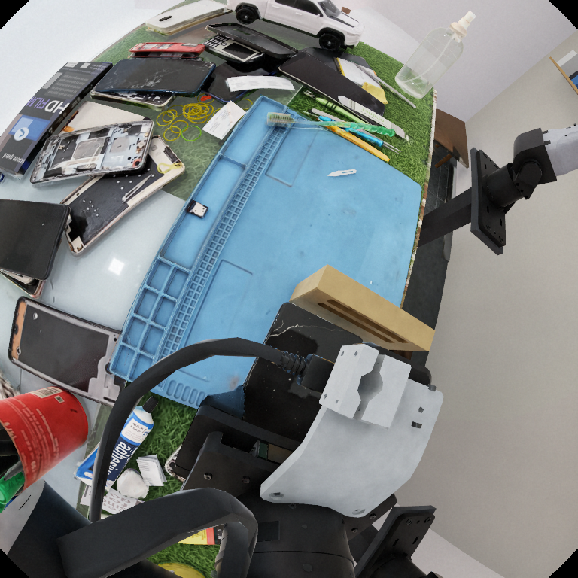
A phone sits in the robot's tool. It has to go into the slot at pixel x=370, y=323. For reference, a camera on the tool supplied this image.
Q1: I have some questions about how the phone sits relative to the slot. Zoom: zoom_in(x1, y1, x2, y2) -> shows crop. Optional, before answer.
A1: zoom_in(200, 230, 480, 510)
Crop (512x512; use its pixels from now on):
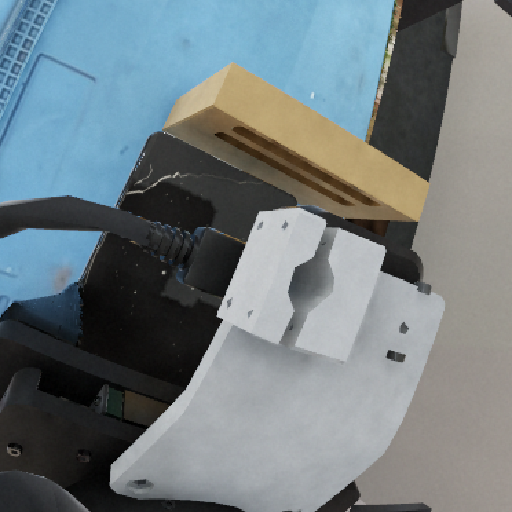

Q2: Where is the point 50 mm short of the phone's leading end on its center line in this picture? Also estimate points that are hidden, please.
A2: (180, 268)

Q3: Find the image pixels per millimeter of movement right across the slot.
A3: 2.3

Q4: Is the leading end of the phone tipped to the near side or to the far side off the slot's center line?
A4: near side

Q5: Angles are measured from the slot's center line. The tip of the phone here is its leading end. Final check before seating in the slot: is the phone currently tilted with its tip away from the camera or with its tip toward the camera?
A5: It is tilted with its tip 4° toward the camera.

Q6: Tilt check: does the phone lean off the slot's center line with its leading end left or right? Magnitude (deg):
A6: 0°

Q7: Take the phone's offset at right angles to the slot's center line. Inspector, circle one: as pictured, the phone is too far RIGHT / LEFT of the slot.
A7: Left

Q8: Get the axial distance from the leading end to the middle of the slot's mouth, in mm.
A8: 10.1 mm

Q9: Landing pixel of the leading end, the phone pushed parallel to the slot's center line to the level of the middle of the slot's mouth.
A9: (238, 143)

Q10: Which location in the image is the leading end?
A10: (229, 164)

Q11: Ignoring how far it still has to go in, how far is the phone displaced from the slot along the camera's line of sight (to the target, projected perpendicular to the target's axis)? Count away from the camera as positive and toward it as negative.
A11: +6.6 mm

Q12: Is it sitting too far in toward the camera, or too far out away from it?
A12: Too far out away from it

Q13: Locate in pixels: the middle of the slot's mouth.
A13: (310, 169)

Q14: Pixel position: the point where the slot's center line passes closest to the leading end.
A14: (302, 191)

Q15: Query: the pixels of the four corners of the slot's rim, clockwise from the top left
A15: (228, 128), (240, 125), (383, 206), (368, 206)

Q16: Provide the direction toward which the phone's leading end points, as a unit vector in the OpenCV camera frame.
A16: [0.43, -0.89, 0.18]
